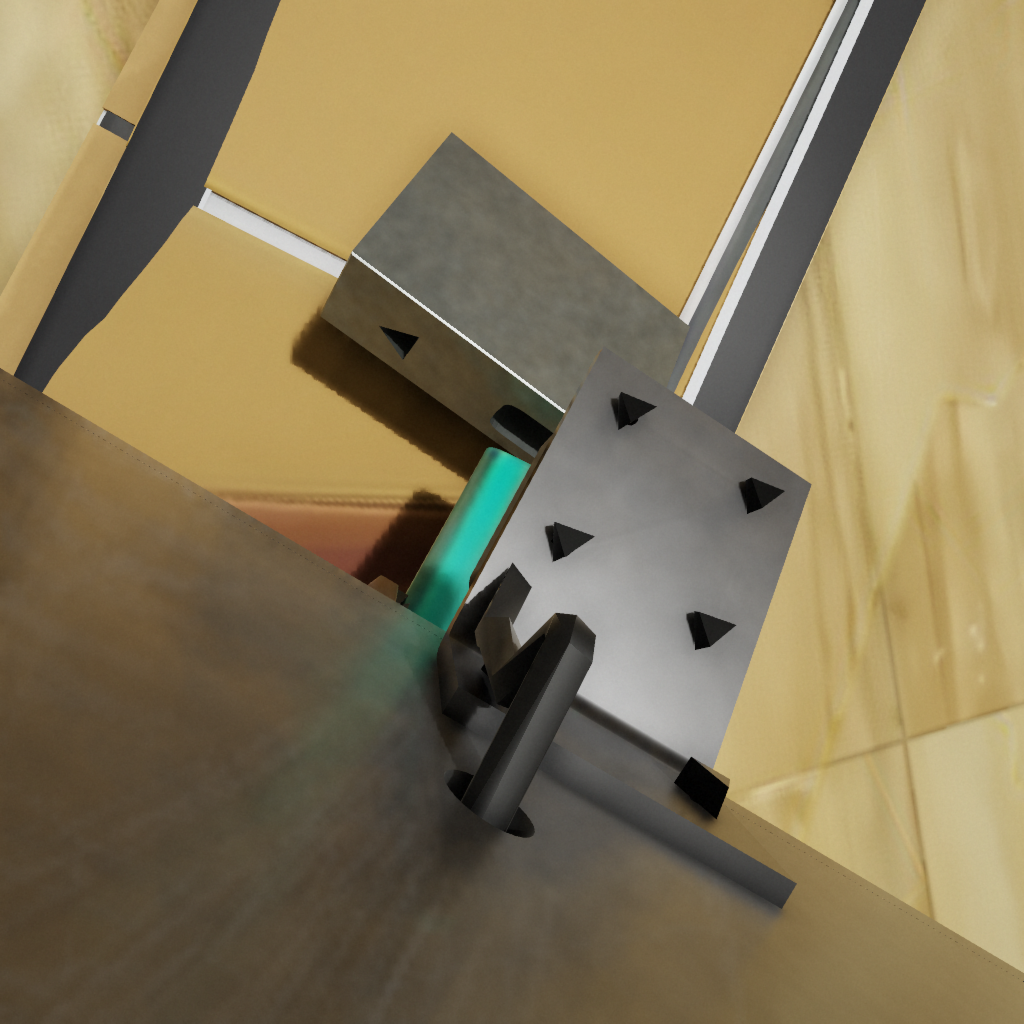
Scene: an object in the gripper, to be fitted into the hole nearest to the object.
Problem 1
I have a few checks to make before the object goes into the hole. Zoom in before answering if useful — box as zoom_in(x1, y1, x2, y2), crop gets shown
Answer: zoom_in(350, 320, 710, 680)
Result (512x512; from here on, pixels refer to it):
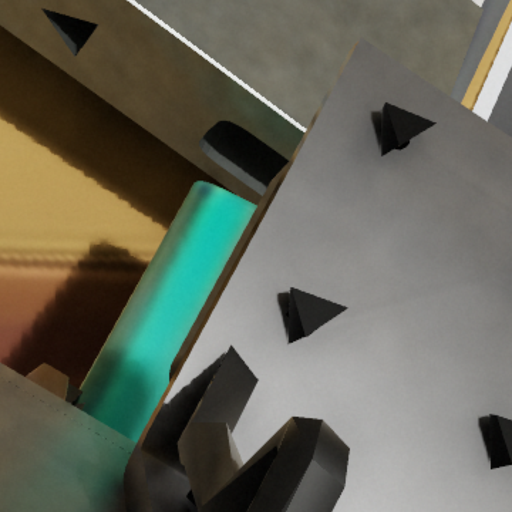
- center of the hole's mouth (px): [262, 169]
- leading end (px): [251, 216]
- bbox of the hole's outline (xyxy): [199, 121, 326, 215]
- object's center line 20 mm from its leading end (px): [206, 305]
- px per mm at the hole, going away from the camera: 3.6
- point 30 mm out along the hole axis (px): [197, 300]

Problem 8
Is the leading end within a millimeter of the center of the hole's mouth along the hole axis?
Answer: no
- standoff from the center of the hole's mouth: 9.6 mm
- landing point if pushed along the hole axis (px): [270, 176]

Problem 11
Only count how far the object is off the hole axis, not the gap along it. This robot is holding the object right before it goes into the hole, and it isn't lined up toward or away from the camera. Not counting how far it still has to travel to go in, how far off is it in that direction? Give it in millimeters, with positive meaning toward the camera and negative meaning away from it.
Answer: -0.8 mm

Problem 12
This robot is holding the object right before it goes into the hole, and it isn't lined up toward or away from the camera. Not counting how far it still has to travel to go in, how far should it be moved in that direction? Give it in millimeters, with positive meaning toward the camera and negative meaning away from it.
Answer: +0.8 mm

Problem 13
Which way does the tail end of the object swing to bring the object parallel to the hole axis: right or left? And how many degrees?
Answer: 1 degree right

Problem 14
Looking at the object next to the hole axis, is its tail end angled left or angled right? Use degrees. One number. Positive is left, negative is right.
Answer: 1

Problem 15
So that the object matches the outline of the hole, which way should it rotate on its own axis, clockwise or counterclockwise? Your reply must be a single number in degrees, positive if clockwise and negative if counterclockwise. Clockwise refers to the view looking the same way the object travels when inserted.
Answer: 14

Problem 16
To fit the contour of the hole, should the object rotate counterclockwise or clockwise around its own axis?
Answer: clockwise
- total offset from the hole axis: 2.0 mm
